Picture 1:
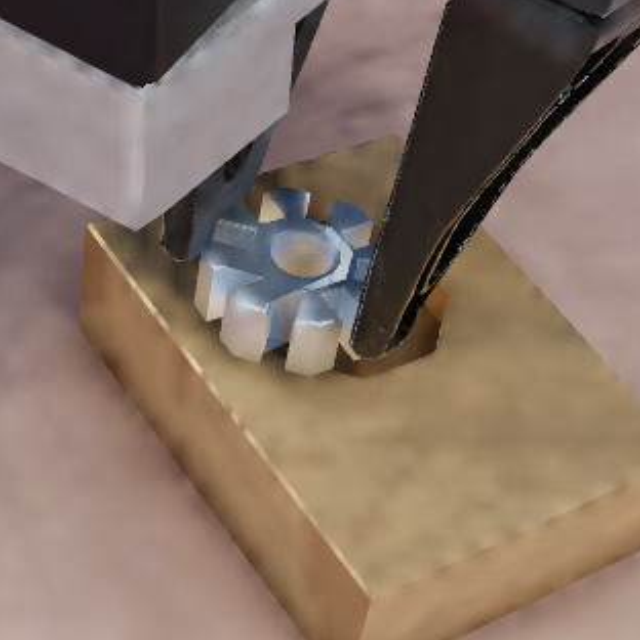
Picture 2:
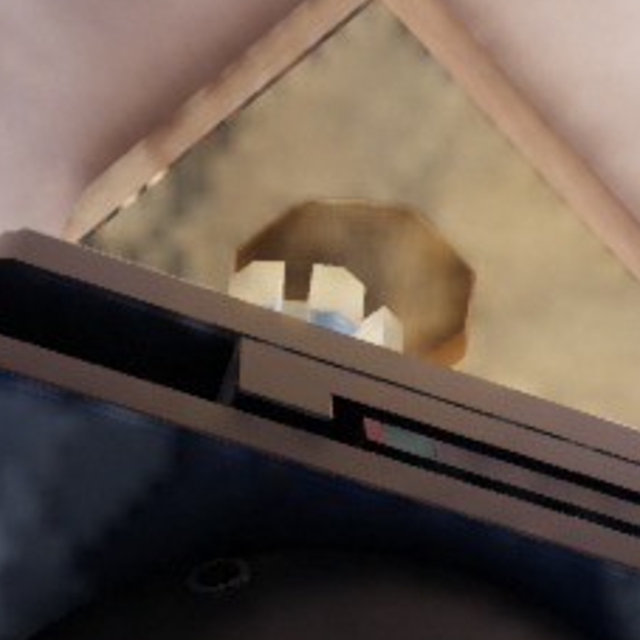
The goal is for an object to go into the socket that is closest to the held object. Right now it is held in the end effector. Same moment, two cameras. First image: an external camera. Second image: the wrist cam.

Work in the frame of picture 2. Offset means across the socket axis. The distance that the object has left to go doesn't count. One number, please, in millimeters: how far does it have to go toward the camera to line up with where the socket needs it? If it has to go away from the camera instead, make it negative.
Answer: +7.6 mm
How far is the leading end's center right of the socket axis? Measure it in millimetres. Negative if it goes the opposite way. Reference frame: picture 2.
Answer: -6.9
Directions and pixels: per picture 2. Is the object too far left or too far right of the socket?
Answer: left
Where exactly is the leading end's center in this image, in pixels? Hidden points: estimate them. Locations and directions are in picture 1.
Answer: (292, 305)
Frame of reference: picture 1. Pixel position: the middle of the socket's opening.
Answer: (342, 297)
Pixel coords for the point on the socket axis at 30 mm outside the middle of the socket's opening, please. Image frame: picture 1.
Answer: (371, 162)
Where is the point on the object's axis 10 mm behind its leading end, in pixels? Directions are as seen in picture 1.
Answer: (301, 262)
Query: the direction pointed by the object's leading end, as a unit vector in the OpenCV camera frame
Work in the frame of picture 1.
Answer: [-0.22, 0.64, 0.73]
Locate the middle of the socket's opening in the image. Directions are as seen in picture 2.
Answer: (349, 306)
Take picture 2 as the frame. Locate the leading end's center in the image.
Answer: (295, 350)
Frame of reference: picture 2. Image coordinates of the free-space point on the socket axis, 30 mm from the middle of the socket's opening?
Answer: (335, 439)
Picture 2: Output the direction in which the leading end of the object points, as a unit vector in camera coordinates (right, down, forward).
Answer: [0.07, -0.48, 0.88]
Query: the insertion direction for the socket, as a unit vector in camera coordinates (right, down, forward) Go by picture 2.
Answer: [0.07, -0.47, 0.88]
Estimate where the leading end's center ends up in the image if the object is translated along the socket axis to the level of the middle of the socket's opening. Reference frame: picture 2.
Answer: (296, 342)
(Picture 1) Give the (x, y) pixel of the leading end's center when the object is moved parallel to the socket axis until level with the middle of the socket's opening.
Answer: (291, 313)
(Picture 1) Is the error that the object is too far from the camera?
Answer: No
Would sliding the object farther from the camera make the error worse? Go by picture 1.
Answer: No
